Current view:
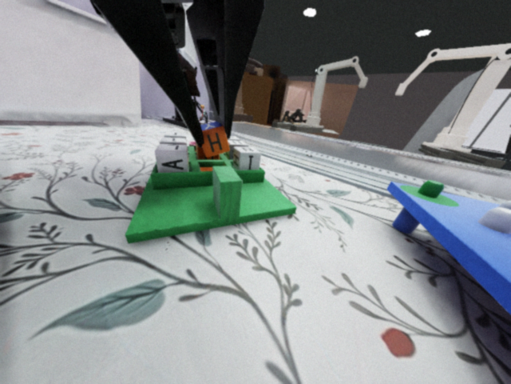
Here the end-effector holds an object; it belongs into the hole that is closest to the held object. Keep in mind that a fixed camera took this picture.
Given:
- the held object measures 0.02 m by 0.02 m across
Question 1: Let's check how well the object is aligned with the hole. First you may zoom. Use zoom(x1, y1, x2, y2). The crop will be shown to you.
zoom(150, 110, 250, 210)
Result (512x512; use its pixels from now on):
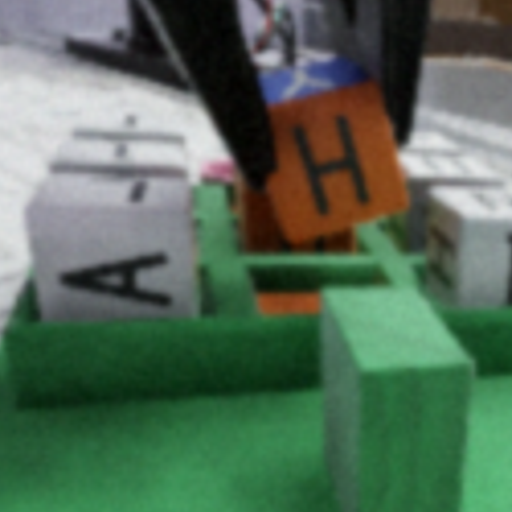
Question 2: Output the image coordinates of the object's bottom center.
[341, 206]
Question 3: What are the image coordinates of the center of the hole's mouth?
[324, 286]
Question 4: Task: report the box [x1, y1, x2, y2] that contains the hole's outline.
[244, 264, 410, 313]
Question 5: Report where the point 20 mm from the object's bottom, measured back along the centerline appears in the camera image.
[302, 80]
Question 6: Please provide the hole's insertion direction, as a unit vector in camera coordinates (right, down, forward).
[-0.12, 0.88, 0.47]
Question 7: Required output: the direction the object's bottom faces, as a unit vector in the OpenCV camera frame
[0.13, 0.76, 0.63]
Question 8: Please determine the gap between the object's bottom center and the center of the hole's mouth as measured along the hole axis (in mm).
12.7 mm
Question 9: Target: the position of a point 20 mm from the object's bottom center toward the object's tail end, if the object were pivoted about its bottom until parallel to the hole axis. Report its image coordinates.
[340, 75]
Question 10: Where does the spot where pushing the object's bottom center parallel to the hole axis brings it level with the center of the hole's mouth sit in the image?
[341, 280]
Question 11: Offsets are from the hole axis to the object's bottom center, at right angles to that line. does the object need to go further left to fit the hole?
yes
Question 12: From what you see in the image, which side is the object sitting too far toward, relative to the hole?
The right
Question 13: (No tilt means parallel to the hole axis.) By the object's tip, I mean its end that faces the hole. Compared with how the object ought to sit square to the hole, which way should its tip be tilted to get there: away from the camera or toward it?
Toward it
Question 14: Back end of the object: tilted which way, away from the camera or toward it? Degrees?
Toward the camera, 8°
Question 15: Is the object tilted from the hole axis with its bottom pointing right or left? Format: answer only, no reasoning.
right
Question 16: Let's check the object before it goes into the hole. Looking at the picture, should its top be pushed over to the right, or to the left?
Right
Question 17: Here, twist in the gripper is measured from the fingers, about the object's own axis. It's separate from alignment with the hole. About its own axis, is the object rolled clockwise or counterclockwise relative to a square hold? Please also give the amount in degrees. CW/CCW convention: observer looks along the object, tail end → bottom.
clockwise, 8°
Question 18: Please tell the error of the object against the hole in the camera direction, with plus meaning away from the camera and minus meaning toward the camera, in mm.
+3.5 mm
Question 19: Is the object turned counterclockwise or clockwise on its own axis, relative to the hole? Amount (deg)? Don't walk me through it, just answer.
clockwise, 2°
